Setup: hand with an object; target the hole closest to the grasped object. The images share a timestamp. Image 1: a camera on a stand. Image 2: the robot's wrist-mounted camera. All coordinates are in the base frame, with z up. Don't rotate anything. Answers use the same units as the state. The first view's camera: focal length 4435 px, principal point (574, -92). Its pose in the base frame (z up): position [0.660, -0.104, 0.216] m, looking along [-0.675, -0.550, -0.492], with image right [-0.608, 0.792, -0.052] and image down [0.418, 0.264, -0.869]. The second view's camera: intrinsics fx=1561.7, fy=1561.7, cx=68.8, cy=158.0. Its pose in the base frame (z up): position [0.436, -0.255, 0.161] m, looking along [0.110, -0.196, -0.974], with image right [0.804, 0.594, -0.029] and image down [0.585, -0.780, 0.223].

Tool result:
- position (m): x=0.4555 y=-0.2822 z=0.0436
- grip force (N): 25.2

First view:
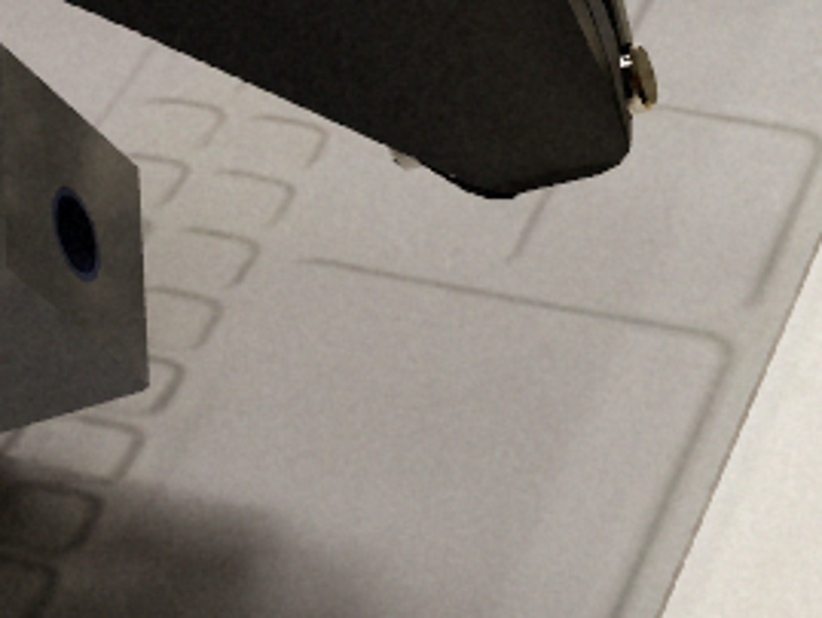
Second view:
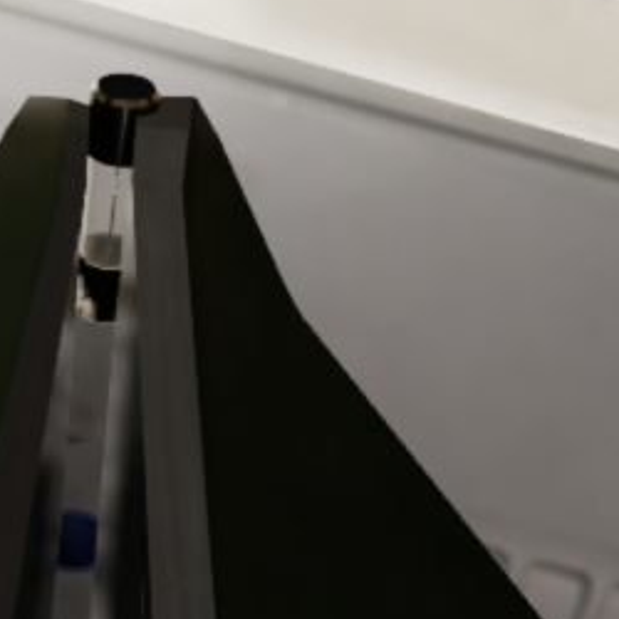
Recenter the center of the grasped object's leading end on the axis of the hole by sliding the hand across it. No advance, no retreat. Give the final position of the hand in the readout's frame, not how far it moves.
x=0.4552 y=-0.2823 z=0.0436
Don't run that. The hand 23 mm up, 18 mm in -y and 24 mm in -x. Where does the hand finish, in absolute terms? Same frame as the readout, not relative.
x=0.4315 y=-0.3002 z=0.0666
